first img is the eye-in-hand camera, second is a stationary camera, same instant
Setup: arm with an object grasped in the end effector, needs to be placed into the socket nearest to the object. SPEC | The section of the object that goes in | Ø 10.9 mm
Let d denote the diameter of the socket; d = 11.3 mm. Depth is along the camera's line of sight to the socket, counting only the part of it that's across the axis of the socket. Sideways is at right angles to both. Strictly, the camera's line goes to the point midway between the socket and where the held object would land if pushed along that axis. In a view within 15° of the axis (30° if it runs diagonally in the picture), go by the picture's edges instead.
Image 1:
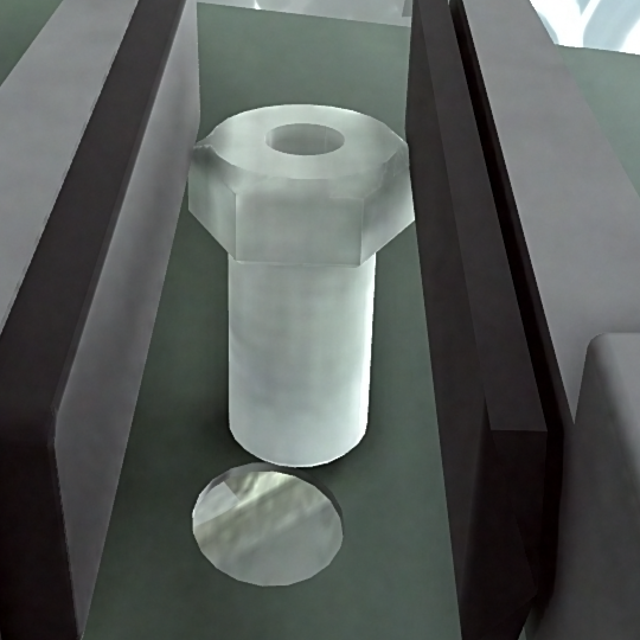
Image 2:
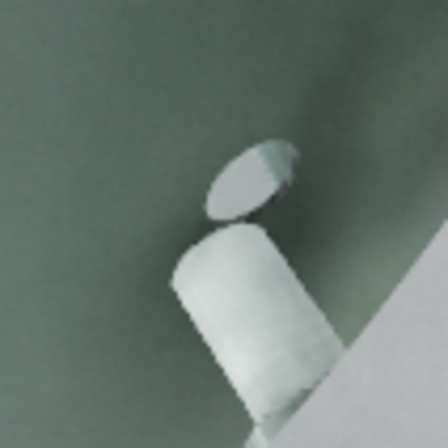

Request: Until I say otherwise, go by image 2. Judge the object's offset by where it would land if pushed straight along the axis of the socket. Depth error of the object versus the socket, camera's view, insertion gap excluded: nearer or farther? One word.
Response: farther
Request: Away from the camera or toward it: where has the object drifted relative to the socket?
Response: Away from it
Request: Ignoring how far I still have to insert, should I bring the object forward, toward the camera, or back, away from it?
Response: I should bring it forward.
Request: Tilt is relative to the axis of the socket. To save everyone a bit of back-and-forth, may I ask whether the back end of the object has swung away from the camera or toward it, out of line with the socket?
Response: Away
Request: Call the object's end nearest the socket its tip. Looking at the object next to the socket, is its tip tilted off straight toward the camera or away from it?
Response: Its tip is tilted off toward the camera.
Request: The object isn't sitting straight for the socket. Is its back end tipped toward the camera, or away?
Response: Away
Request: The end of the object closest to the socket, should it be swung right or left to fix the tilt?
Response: It should be swung left.
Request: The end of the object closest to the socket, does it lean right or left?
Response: It leans right.
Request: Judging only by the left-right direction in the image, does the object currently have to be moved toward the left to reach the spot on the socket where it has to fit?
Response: No
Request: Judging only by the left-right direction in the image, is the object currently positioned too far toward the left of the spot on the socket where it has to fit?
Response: Yes
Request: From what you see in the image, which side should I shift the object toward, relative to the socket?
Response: The right
